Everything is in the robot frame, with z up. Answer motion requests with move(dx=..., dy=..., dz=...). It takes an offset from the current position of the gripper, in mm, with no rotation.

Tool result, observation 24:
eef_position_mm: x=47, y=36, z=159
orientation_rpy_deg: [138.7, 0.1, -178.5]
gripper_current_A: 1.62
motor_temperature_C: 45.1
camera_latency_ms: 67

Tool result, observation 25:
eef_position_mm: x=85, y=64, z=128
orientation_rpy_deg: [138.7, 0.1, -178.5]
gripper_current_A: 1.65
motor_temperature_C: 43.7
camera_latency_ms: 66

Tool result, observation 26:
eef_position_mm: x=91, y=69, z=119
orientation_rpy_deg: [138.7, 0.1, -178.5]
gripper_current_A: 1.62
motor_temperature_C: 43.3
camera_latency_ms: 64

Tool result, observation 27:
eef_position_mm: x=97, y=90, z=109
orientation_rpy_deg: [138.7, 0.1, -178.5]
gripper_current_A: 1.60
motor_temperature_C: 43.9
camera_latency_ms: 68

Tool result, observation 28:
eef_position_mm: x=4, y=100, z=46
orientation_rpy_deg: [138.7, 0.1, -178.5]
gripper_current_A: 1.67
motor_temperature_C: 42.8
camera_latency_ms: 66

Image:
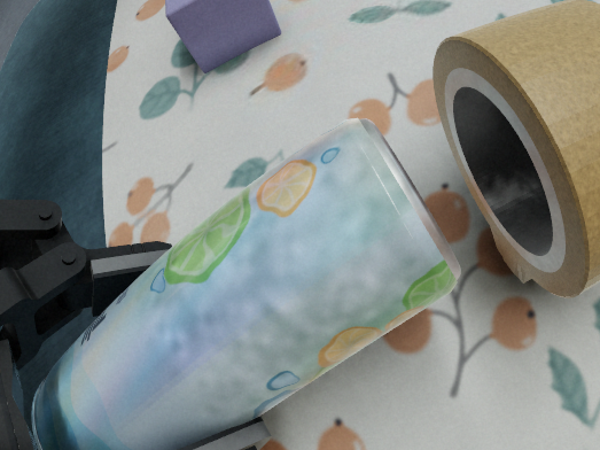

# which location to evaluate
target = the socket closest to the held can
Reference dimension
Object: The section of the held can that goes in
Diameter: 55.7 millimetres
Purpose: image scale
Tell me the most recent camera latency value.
66 ms

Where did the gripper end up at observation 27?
x=97, y=90, z=109
